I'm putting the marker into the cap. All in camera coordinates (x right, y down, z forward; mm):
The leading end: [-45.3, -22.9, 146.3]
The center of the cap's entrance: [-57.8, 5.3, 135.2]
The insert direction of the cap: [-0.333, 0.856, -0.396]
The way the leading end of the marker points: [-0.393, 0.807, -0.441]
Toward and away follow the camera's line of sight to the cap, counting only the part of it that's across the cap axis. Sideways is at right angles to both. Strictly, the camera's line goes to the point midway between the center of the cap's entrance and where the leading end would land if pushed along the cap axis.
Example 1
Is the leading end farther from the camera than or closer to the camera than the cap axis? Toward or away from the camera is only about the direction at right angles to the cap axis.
Closer
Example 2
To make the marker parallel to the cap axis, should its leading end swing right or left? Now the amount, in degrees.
Right, 5 degrees
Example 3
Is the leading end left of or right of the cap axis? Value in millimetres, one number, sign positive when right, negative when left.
0.6
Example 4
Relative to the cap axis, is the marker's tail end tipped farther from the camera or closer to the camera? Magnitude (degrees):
Farther, 1 degree
